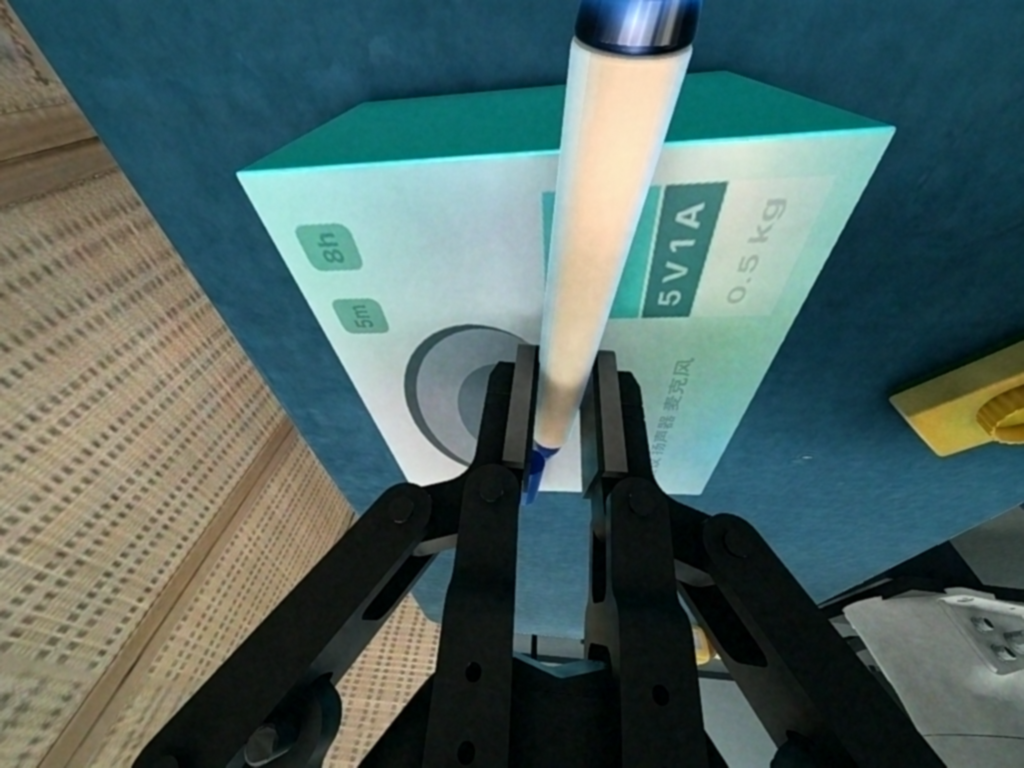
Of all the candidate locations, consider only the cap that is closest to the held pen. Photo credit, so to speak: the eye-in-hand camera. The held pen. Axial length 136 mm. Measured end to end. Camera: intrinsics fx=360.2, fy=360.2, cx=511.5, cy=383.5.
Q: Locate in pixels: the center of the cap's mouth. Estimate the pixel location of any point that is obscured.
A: (529, 461)

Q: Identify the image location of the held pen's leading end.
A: (546, 453)

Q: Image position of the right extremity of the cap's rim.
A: (544, 464)

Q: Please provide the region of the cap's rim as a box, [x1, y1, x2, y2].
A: [515, 449, 544, 473]

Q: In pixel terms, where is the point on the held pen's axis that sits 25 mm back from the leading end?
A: (551, 427)

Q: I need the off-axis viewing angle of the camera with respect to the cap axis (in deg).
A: 34

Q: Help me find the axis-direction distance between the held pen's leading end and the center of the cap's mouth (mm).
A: 13.0

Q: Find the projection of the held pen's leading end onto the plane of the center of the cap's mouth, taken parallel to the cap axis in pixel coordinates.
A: (542, 470)

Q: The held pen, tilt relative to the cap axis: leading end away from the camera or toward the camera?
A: away

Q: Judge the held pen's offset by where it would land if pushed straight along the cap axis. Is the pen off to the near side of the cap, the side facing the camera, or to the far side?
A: near

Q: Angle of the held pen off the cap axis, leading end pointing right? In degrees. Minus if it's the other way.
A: 1

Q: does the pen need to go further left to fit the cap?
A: yes

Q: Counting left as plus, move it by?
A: 6.4 mm
